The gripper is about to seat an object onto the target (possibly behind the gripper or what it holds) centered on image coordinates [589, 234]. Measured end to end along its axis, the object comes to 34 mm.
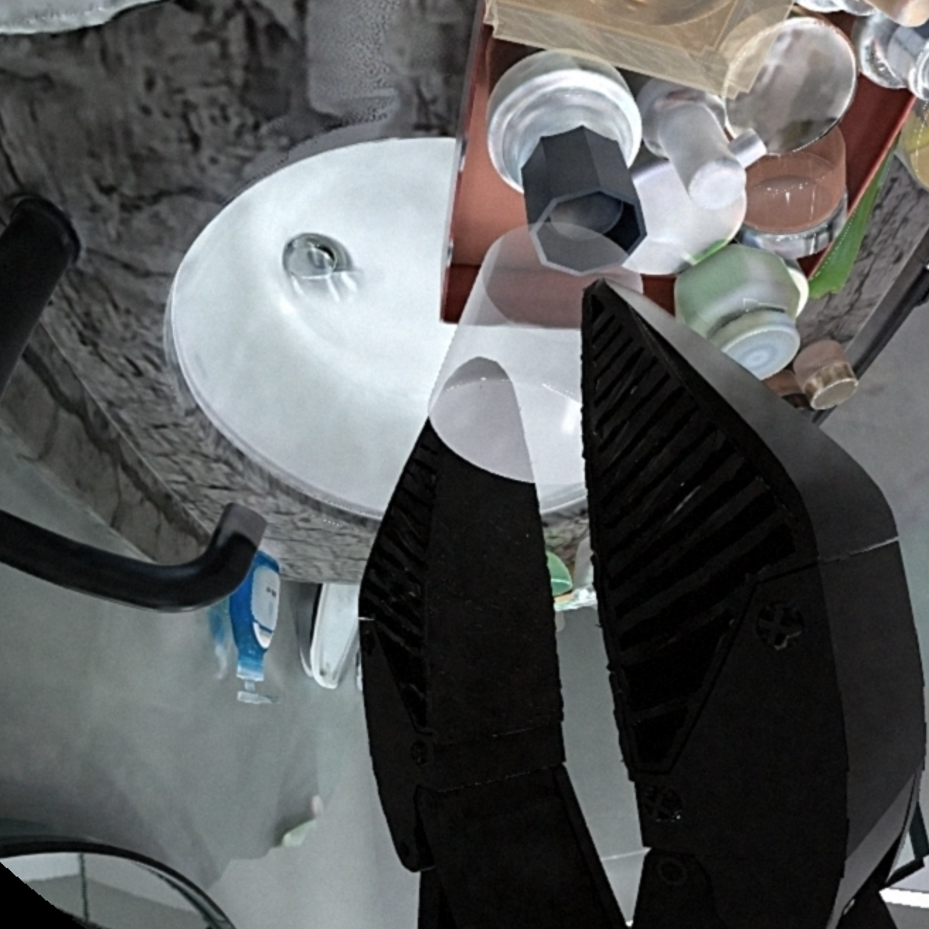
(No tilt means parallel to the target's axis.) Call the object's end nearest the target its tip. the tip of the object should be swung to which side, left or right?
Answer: left
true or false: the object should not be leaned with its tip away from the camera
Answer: true
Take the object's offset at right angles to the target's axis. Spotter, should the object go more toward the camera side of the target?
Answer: No
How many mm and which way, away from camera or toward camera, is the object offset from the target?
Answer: 2.7 mm toward the camera.
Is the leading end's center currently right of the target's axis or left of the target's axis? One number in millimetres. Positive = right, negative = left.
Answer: -7.9
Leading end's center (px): (561, 287)
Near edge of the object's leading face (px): (547, 221)
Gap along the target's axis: 15.9 mm
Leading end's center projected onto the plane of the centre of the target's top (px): (551, 232)
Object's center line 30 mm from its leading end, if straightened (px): (585, 423)
